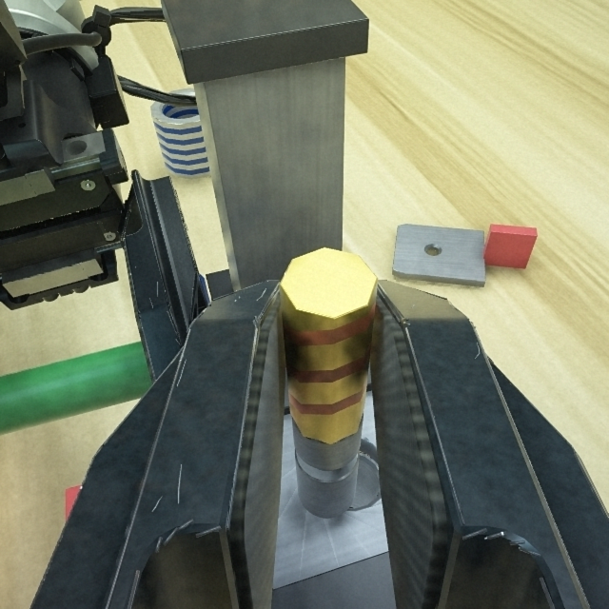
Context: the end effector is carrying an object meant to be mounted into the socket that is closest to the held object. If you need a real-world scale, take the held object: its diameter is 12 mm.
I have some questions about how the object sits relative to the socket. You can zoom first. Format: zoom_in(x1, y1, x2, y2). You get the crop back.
zoom_in(190, 320, 460, 590)
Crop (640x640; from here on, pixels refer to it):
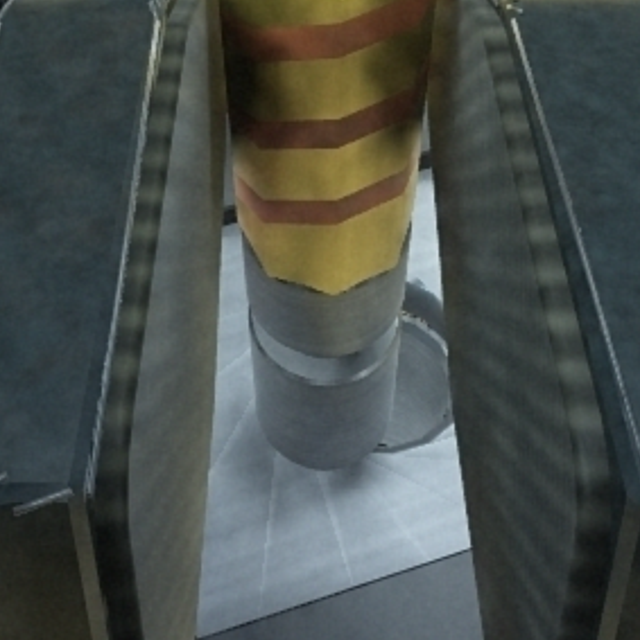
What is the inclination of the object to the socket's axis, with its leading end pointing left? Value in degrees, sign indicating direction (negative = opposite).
1
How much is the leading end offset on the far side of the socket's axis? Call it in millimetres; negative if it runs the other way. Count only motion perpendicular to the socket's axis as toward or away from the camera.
-6
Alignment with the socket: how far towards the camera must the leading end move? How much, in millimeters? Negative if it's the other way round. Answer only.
-6
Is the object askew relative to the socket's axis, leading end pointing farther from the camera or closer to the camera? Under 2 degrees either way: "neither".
neither
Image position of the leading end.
(323, 415)
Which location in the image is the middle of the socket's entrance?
(379, 361)
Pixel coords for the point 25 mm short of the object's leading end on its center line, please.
(325, 281)
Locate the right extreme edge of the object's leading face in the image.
(385, 417)
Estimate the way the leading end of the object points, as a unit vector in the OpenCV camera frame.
[0.03, 0.66, 0.75]
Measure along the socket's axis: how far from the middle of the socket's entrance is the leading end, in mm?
2 mm
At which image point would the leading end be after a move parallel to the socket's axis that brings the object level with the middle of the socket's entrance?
(323, 422)
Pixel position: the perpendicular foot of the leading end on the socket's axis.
(379, 353)
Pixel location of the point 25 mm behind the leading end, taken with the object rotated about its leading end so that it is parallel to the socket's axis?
(321, 280)
